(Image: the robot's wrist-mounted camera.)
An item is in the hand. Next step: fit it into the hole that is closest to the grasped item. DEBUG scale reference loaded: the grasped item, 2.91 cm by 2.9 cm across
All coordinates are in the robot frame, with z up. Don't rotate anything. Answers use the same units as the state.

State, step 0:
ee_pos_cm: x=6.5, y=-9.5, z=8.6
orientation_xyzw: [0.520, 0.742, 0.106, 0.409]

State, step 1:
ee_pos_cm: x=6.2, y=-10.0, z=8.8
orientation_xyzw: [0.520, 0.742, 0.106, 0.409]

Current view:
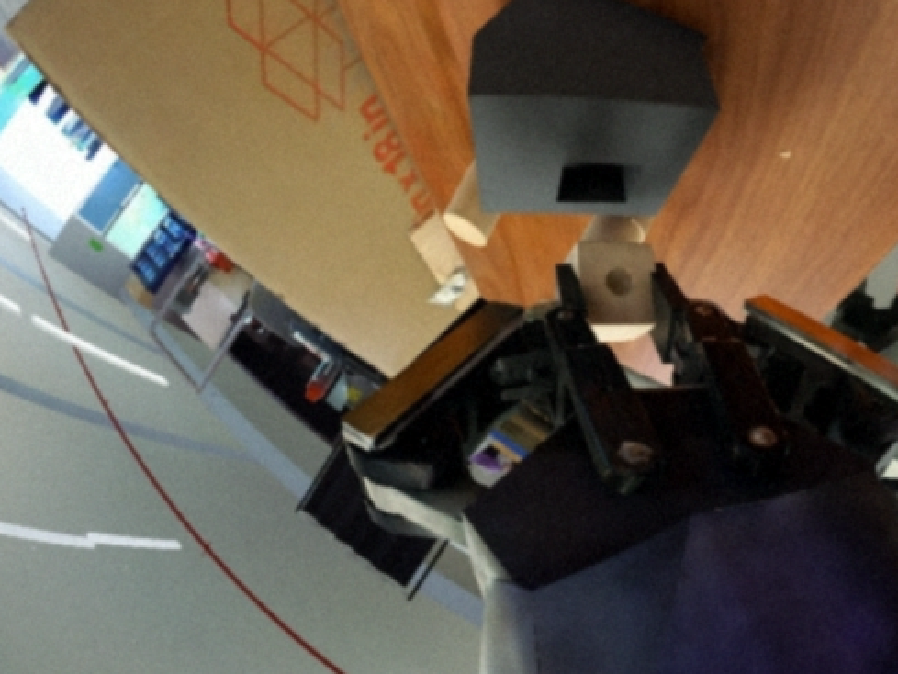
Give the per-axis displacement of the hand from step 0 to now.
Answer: x=-0.3, y=-0.5, z=0.2
